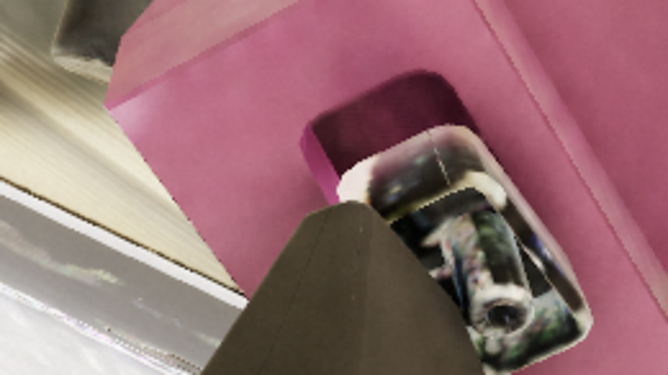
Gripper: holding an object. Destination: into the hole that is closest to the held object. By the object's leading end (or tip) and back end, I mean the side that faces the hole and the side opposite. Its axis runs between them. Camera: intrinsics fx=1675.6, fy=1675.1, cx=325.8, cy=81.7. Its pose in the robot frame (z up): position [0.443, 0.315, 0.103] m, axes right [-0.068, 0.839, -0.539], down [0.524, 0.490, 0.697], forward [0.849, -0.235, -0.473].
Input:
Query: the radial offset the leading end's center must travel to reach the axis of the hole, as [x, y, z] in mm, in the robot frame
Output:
[0.6, -1.6, 1.3]
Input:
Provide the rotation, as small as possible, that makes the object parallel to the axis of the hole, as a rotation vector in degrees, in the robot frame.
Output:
[6, -6, 7]
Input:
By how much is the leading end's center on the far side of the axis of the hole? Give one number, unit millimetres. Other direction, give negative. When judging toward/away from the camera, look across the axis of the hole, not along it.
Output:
-0.3
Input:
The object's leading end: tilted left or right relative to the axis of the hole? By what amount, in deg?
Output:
5° left
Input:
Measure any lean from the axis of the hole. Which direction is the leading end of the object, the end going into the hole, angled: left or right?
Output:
left
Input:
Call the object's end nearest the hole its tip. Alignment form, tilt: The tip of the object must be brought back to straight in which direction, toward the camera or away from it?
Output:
The tip must be brought back 10° away from the camera.
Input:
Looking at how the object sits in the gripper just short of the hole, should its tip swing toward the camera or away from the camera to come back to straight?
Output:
Its tip should swing 10° away from the camera.
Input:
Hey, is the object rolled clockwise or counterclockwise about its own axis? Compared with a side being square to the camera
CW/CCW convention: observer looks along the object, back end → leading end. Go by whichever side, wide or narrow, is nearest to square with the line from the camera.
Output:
Counterclockwise
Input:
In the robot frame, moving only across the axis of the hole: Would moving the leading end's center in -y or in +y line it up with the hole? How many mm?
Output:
1.6 mm -y
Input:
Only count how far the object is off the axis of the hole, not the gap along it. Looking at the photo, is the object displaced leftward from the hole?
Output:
No
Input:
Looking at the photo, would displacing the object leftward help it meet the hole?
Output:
Yes
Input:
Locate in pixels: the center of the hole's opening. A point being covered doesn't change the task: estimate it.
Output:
(422, 198)
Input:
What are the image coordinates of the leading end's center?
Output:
(454, 222)
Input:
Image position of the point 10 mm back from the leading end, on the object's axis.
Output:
(478, 320)
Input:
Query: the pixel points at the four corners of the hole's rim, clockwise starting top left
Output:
(278, 134), (432, 55), (561, 259), (413, 329)
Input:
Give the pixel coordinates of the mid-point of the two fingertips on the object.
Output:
(381, 256)
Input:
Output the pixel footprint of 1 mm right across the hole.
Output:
13.5
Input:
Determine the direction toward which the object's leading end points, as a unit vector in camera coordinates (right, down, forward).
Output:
[-0.10, -0.60, 0.80]
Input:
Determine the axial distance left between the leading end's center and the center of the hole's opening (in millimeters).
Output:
4.1
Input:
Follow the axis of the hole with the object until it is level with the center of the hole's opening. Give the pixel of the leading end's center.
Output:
(451, 192)
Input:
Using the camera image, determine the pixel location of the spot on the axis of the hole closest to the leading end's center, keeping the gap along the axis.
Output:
(425, 228)
